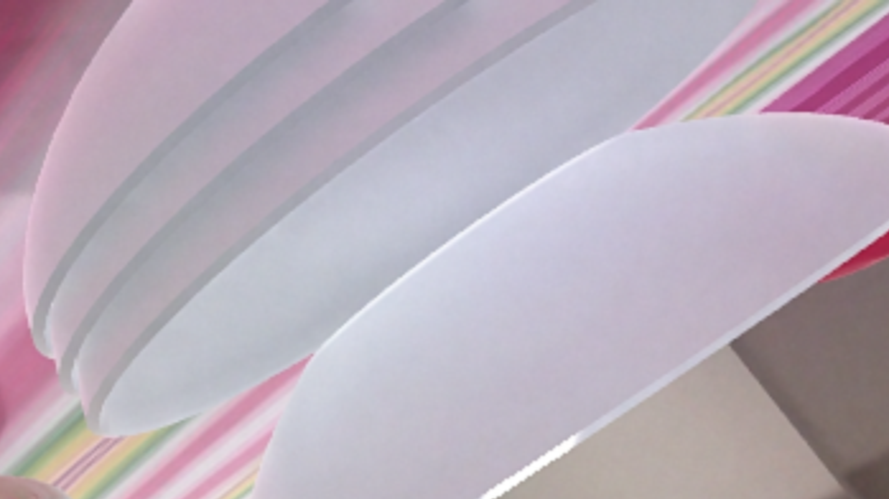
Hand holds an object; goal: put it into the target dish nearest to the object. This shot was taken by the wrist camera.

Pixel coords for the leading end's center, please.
(467, 258)

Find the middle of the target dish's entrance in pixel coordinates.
(427, 215)

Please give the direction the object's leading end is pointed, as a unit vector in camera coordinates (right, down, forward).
[-0.56, -0.82, 0.11]

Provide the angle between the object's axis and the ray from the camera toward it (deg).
84°

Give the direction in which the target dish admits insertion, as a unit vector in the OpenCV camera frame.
[-0.54, -0.83, 0.12]

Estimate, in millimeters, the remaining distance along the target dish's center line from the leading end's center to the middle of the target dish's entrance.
5 mm

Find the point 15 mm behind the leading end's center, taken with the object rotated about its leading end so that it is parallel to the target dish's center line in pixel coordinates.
(553, 381)

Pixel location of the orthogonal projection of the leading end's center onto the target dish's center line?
(457, 258)

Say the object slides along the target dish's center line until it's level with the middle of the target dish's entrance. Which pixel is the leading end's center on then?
(437, 216)

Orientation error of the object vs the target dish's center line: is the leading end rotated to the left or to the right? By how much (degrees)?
Left, 1°

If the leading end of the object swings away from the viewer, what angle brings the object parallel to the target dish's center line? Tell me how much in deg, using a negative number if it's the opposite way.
+1

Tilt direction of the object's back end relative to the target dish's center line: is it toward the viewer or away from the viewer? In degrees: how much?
Away, 1°

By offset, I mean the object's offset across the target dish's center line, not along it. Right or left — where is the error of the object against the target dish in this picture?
Right

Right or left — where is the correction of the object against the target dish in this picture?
Left

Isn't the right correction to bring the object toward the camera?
Yes

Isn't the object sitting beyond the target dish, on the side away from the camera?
Yes
